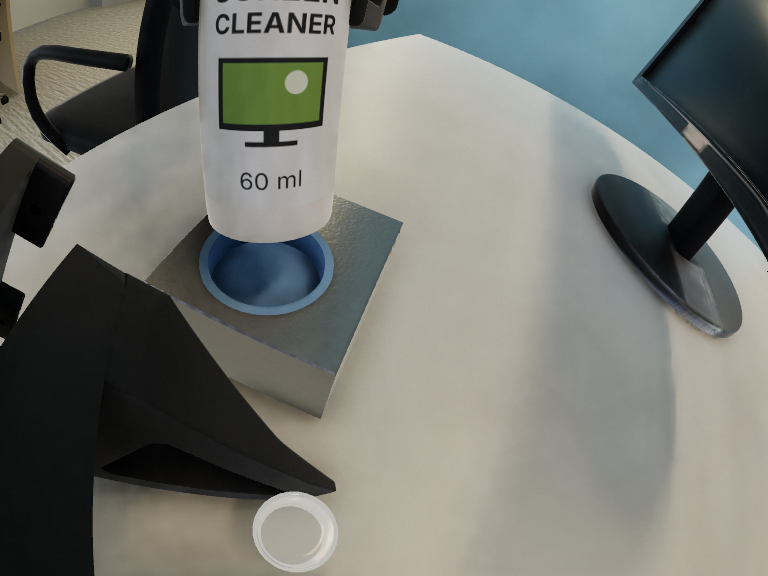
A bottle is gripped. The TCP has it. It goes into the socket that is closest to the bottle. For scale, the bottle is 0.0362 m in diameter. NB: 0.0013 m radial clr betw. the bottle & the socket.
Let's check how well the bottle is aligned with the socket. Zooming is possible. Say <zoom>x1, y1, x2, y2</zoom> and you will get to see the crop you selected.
<zoom>70, 0, 520, 450</zoom>
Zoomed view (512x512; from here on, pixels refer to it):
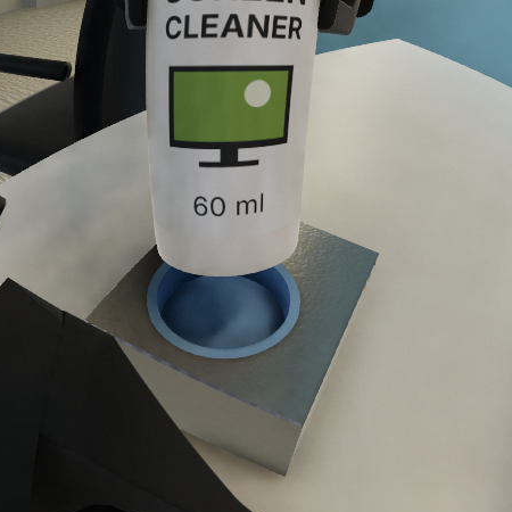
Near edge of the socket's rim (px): (221, 349)
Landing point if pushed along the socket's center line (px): (224, 293)
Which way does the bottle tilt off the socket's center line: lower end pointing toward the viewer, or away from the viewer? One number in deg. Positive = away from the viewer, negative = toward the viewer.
-13
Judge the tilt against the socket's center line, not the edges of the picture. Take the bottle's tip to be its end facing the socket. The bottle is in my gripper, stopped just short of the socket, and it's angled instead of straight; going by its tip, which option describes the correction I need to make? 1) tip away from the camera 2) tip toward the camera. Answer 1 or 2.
1
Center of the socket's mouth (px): (223, 293)
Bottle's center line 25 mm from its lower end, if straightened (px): (235, 154)
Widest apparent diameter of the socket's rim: 133 px
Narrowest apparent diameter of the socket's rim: 100 px
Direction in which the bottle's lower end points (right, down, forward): [-0.13, 0.78, 0.61]
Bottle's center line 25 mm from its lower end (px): (227, 144)
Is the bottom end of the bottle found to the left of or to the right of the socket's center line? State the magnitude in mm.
Right, 0.1 mm
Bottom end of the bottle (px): (227, 240)
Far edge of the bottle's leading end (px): (231, 212)
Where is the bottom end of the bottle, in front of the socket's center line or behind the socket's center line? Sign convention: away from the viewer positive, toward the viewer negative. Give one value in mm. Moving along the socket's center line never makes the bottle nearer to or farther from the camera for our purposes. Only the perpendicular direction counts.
0.0
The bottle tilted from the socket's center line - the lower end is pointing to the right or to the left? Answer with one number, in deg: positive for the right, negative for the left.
+5
